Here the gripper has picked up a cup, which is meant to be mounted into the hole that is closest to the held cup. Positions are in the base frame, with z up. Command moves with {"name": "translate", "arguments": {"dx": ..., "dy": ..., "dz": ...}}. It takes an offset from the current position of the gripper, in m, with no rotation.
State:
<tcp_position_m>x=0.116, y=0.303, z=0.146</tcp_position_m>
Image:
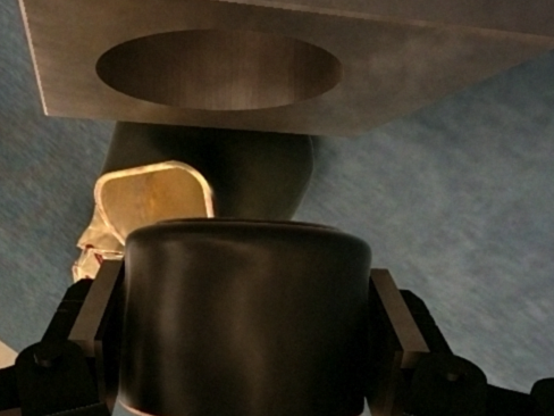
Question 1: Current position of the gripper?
x=0.116, y=0.303, z=0.146
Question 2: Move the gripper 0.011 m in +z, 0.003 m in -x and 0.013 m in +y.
{"name": "translate", "arguments": {"dx": -0.003, "dy": 0.013, "dz": 0.011}}
